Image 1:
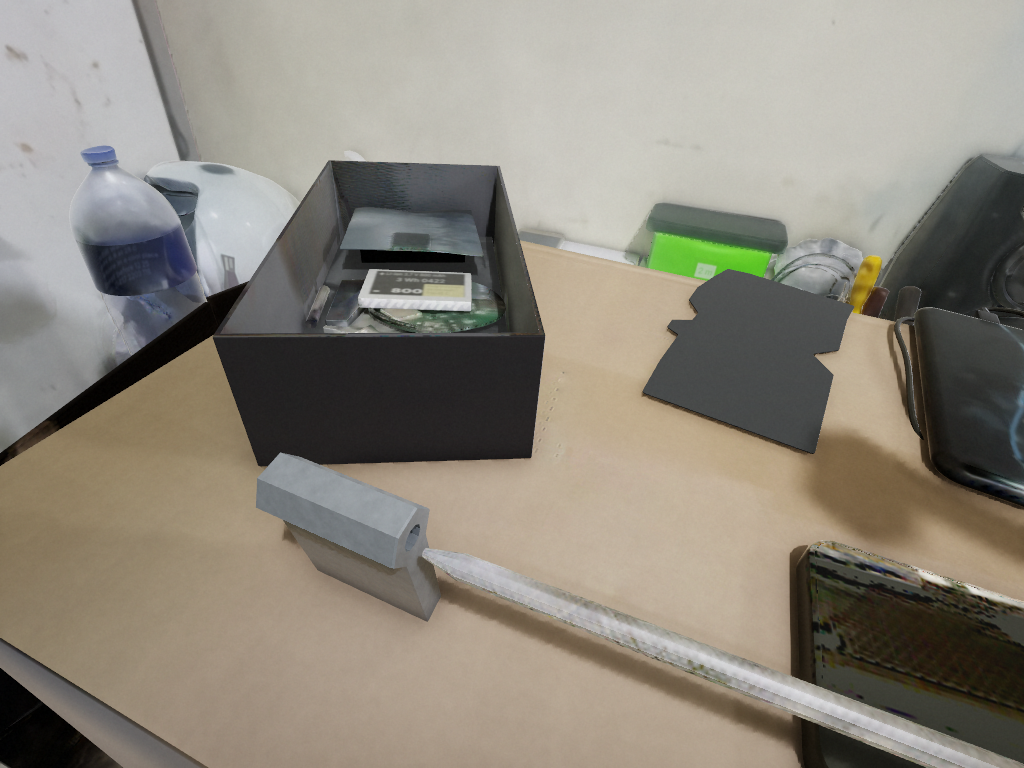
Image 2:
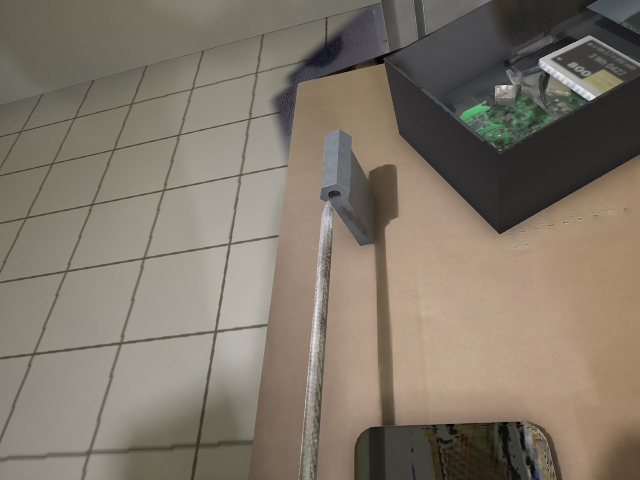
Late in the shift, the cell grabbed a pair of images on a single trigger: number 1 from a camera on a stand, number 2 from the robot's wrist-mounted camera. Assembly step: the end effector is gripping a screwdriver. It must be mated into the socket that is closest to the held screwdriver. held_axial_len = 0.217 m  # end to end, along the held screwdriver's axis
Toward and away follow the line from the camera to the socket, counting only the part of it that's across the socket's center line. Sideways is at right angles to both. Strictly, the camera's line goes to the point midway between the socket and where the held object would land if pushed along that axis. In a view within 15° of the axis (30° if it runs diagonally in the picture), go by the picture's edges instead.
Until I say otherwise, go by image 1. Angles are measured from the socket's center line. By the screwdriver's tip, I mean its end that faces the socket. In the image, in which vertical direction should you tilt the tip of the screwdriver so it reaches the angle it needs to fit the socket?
Up
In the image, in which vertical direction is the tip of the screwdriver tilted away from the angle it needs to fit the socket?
Down
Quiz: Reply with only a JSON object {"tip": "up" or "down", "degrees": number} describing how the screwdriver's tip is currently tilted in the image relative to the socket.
{"tip": "down", "degrees": 2}
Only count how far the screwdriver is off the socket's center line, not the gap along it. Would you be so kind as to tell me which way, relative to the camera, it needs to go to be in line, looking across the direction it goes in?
Away from the camera
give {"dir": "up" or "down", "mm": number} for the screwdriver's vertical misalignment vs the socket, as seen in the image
{"dir": "down", "mm": 1.8}
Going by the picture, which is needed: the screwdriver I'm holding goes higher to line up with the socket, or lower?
higher
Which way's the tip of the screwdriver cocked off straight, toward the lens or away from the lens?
Away
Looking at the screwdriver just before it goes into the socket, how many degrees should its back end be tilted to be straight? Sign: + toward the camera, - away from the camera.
-2°
